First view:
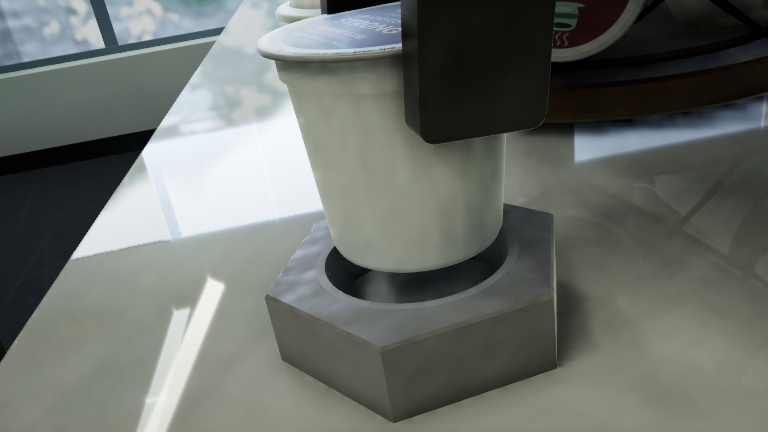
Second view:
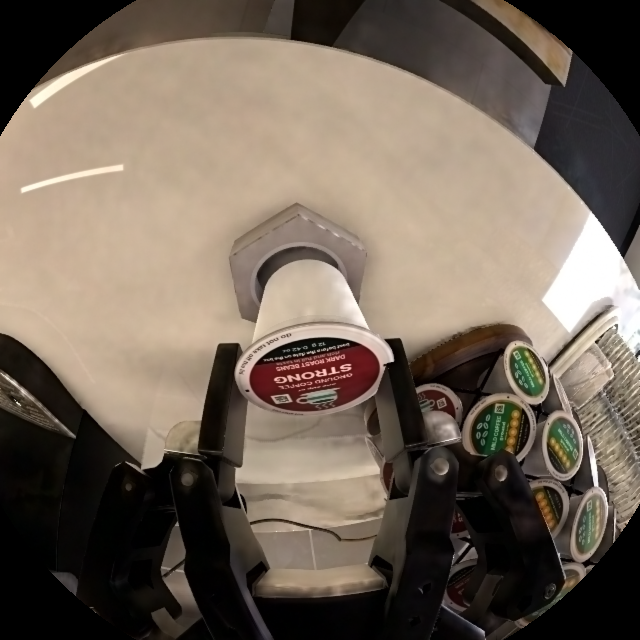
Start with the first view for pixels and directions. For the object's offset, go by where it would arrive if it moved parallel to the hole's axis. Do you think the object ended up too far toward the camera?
No
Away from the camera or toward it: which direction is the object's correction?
Toward the camera.
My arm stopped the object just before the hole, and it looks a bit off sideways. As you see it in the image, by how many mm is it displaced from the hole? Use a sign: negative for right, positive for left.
-1.0 mm
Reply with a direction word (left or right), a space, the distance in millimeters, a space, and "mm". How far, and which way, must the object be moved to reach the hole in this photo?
left 1.0 mm
